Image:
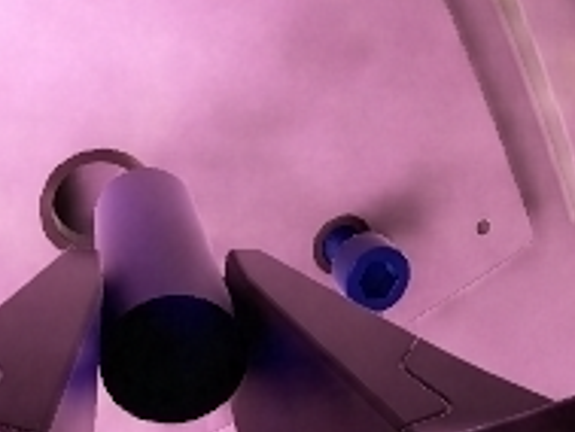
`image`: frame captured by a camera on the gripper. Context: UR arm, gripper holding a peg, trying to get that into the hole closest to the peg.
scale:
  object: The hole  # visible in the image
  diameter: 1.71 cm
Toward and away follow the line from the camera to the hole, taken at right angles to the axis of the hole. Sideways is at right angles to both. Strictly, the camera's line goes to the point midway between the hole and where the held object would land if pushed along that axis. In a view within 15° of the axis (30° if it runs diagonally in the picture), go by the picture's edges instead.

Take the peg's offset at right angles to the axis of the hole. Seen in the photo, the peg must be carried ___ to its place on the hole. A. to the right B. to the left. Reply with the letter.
B
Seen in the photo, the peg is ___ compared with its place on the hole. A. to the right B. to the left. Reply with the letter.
A
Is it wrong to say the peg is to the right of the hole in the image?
No
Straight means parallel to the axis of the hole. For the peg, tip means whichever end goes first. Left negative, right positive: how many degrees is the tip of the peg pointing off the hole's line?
4°
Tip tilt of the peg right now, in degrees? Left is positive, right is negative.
-4°
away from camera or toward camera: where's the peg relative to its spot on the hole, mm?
toward camera, 3.2 mm
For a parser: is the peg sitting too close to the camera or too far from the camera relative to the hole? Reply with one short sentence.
It is too close to the camera.
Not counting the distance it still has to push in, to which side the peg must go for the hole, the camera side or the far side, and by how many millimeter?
To the far side, 3.2 mm.
